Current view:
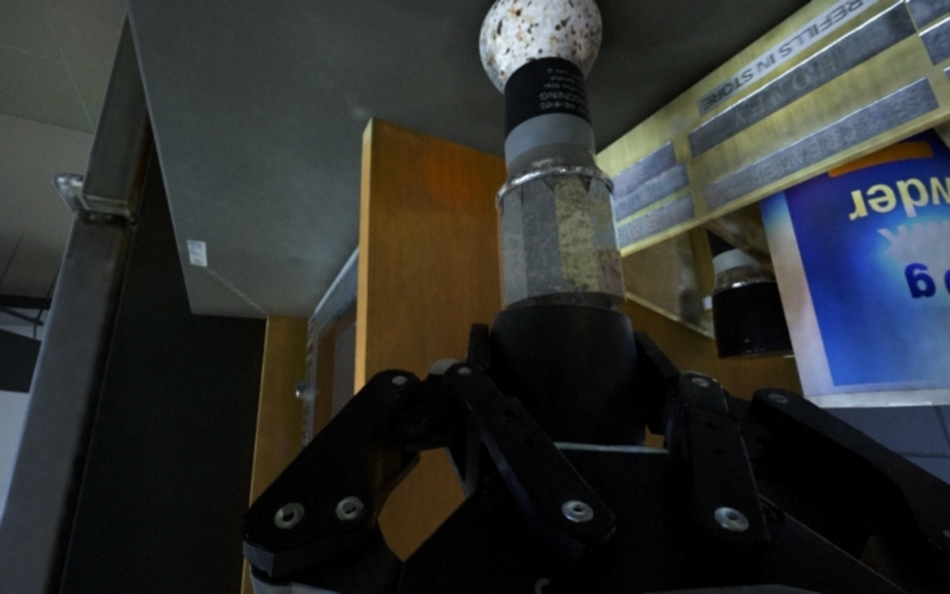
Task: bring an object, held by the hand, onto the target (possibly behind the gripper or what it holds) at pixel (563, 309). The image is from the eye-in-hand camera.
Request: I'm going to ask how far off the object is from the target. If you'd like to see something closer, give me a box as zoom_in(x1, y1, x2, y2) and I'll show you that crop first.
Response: zoom_in(460, 260, 690, 490)
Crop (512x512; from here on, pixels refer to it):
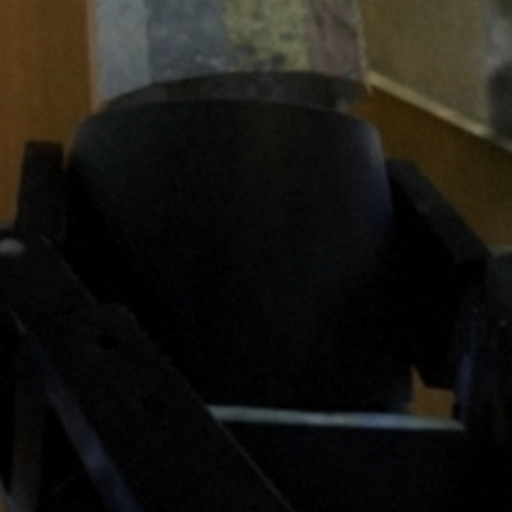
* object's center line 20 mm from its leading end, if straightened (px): (232, 249)
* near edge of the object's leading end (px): (215, 97)
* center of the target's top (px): (229, 109)
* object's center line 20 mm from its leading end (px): (220, 249)

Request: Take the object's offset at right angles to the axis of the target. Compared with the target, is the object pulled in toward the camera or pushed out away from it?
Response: Pulled in

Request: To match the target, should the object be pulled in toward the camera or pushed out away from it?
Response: Pushed out
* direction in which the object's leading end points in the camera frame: [0.05, -0.97, 0.25]
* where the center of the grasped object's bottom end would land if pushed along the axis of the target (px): (217, 97)

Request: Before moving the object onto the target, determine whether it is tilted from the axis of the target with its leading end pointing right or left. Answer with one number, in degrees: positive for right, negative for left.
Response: 5
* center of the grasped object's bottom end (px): (220, 132)
